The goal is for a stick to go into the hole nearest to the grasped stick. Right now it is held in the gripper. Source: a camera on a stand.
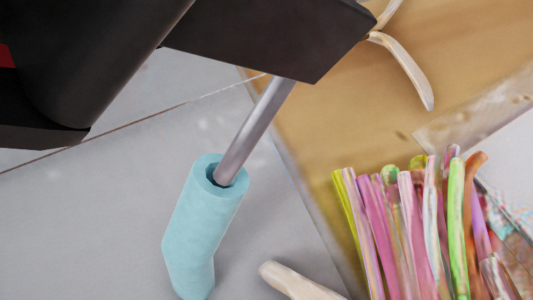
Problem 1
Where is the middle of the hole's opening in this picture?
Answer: (221, 175)

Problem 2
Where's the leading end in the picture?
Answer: (222, 177)

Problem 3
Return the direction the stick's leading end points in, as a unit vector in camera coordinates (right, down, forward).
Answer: [-0.42, 0.62, 0.67]

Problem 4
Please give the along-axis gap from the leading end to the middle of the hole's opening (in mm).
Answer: 3 mm

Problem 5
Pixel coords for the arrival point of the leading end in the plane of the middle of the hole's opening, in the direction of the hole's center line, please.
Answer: (219, 183)

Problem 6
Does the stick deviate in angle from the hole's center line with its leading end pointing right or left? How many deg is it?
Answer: left, 4.9°

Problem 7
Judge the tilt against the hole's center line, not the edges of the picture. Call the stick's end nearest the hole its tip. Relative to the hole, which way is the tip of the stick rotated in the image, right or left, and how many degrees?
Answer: Left, 4.9 degrees

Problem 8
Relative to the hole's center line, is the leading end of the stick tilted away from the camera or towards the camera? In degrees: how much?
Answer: away, 2.0°

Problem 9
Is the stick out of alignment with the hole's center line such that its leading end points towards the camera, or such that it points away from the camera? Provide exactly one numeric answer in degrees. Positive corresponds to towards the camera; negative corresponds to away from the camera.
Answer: -2.0

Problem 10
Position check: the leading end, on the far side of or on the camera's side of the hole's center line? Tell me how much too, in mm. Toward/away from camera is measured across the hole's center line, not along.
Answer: camera's side, 4 mm
